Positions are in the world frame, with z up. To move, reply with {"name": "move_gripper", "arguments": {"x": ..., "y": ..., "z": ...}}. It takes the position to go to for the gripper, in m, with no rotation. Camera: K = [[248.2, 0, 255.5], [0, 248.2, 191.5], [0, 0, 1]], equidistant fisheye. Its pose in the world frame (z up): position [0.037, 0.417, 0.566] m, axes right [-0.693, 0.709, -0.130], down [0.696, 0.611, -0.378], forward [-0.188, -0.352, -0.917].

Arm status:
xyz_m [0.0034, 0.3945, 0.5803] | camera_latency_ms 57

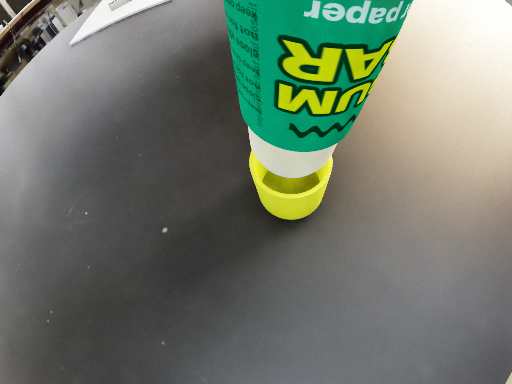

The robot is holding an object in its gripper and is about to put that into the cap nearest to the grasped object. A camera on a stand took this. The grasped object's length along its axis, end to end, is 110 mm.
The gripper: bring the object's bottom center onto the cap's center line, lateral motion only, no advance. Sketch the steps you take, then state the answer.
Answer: Now at [0.0034, 0.3945, 0.5803]
Move by [0.0006, 0.0003, 0.0000]
x: 0.0034 + 0.0006 = 0.0040
y: 0.3945 + 0.0003 = 0.3948
z: 0.5803 + 0.0000 = 0.5803
=> {"name": "move_gripper", "arguments": {"x": 0.0040, "y": 0.3948, "z": 0.5803}}
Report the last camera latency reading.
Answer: 57 ms
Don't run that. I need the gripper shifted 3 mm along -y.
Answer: {"name": "move_gripper", "arguments": {"x": 0.0034, "y": 0.3915, "z": 0.5803}}
